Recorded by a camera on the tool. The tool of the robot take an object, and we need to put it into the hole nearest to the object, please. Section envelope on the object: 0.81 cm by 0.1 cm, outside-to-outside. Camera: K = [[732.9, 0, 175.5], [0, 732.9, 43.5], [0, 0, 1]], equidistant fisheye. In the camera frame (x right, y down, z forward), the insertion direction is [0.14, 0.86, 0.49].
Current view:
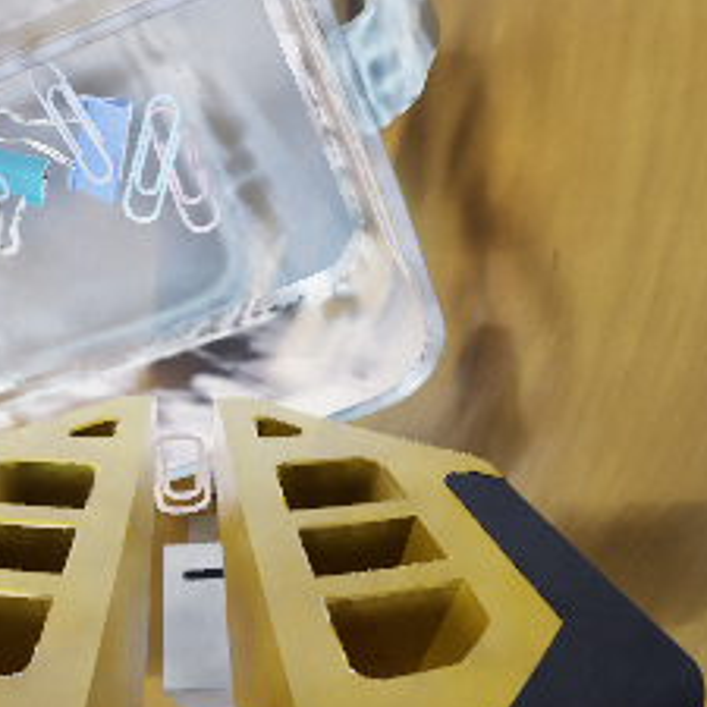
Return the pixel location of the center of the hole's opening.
x=206, y=574

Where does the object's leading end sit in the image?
x=184, y=511

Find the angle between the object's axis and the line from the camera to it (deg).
20

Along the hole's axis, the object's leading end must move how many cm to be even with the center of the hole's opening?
3.27 cm

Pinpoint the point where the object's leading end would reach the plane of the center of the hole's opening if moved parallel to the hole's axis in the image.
x=207, y=573

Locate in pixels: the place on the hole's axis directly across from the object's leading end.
x=183, y=511

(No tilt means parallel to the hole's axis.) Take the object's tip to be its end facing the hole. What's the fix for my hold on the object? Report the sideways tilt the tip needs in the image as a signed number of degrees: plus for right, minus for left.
6°

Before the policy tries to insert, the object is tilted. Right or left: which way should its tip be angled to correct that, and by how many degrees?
Right, 6 degrees

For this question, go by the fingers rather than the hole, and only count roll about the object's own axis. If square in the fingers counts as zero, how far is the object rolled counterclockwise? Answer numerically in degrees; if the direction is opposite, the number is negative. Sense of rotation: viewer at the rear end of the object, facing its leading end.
6

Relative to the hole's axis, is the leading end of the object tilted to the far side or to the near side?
Far side

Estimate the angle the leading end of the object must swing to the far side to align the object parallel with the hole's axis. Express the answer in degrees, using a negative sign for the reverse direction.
-5
